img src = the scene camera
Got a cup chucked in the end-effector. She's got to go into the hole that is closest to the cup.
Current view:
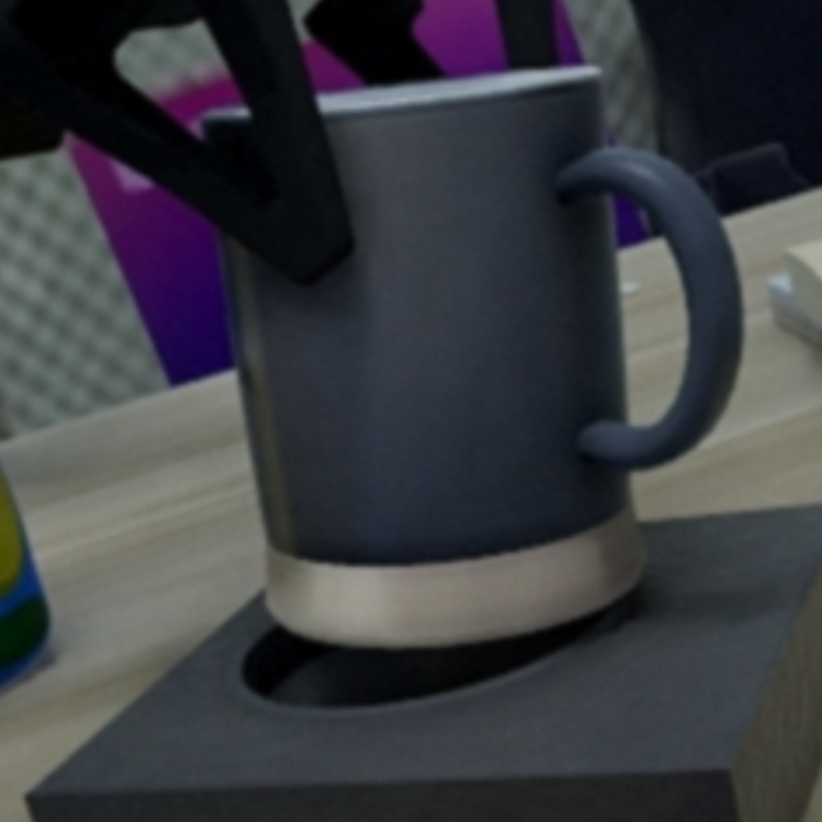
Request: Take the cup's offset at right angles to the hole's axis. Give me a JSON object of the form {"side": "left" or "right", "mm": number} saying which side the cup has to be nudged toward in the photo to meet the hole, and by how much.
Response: {"side": "left", "mm": 8}

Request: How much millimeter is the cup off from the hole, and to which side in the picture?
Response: 8 mm to the right

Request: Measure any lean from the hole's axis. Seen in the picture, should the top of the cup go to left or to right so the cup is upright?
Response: left
